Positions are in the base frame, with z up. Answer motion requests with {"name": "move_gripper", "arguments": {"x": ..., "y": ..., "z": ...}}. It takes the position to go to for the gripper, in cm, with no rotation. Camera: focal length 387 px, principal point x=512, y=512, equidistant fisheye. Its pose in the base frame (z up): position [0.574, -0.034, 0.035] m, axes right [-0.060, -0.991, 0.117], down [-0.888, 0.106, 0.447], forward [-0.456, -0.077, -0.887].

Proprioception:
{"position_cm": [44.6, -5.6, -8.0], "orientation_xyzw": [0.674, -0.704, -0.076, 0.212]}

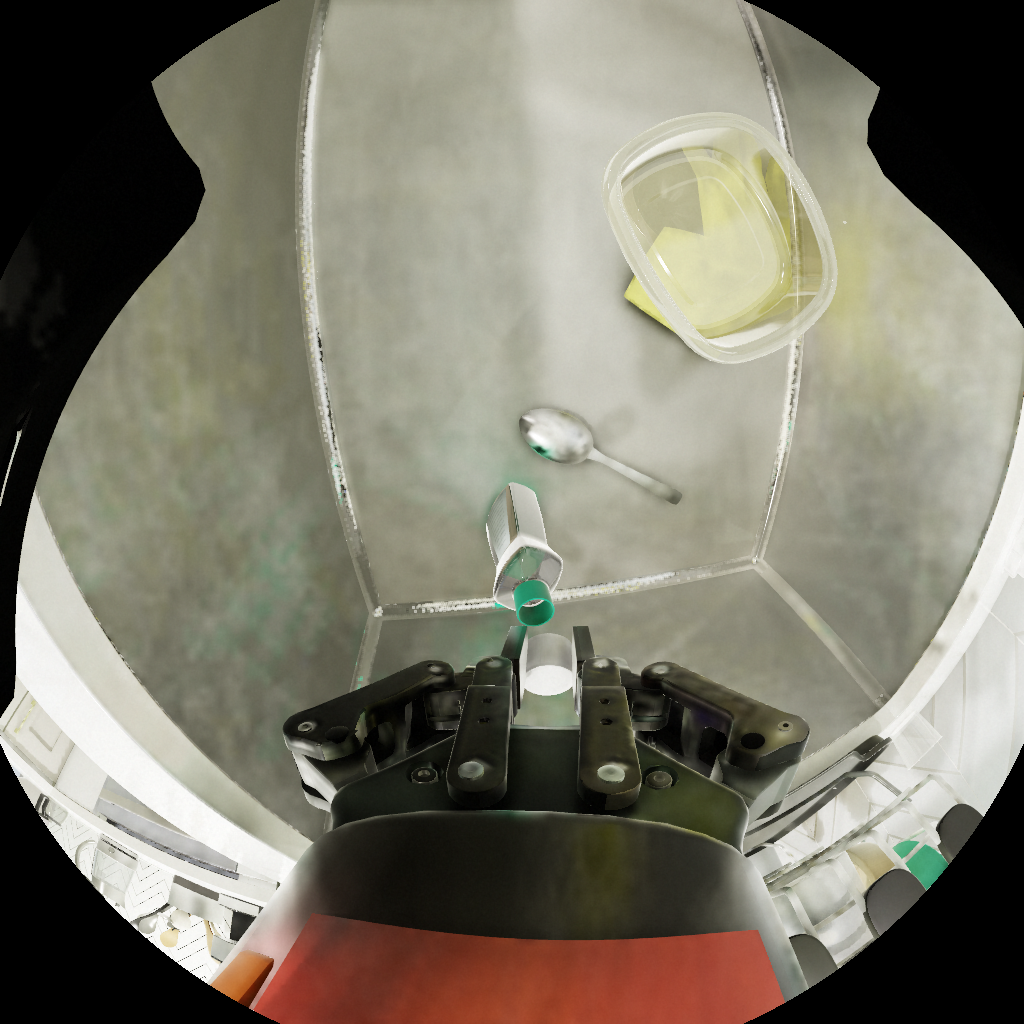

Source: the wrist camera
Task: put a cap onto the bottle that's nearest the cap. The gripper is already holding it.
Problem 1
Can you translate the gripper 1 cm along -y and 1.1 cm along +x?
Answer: {"name": "move_gripper", "arguments": {"x": 45.7, "y": -6.6, "z": -8.0}}
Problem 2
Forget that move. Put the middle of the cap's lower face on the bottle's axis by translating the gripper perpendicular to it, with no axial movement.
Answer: {"name": "move_gripper", "arguments": {"x": 44.2, "y": -5.6, "z": -8.0}}
